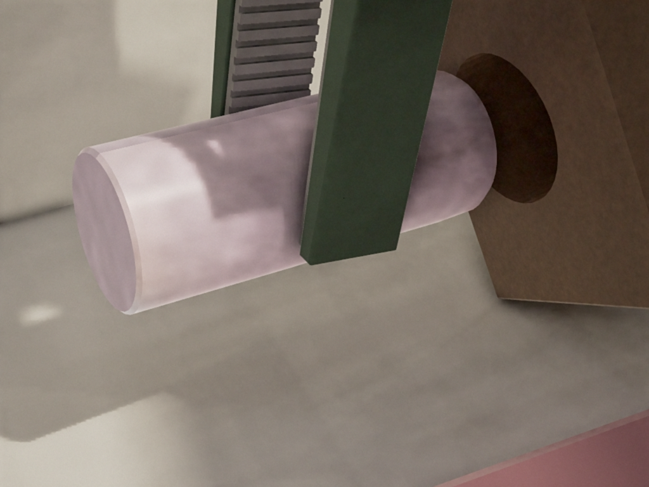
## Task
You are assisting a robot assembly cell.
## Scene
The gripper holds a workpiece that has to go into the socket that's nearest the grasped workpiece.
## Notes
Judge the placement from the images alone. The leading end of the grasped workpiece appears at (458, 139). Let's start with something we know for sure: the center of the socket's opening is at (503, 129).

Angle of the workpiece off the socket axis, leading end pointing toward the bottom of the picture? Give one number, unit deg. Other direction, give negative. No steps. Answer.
8

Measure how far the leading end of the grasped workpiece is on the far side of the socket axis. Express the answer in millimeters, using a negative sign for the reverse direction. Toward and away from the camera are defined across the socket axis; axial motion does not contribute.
12.3
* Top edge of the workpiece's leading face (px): (438, 74)
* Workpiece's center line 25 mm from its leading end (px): (374, 161)
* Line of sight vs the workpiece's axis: 57 degrees
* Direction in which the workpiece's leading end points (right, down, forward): [0.86, -0.25, 0.44]
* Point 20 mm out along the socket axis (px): (439, 158)
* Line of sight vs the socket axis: 56 degrees
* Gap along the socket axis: 5.1 mm
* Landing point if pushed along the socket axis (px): (474, 132)
